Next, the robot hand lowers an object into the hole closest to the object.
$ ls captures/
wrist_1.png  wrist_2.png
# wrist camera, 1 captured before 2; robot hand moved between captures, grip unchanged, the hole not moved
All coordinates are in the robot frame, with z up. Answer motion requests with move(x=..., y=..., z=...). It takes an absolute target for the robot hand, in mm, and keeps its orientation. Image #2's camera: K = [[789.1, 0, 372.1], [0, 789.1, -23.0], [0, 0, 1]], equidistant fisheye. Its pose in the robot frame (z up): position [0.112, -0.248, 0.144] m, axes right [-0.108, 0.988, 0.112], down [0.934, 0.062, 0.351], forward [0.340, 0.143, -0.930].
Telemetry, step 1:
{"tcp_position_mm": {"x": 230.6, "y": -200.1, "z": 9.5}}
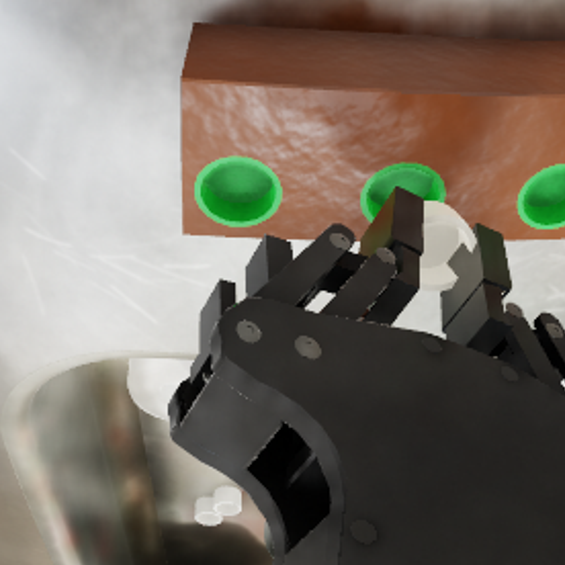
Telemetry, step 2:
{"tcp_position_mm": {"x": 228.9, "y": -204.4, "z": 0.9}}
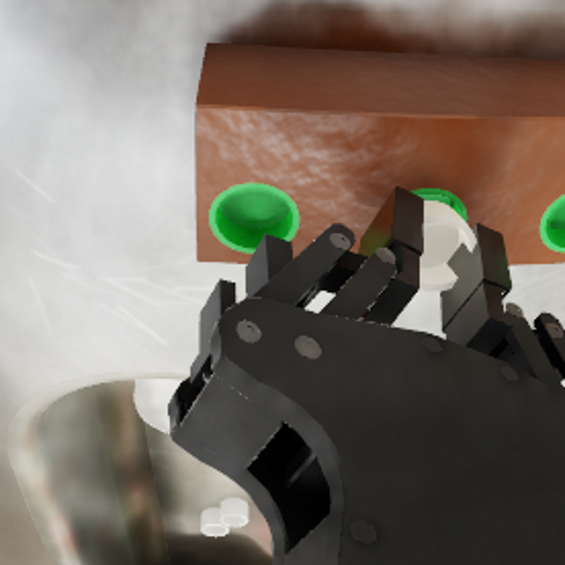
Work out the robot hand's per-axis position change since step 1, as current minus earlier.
{"x": -1.7, "y": -4.3, "z": -8.6}

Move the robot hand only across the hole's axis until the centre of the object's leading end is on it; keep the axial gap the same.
move(x=231.8, y=-203.0, z=0.9)
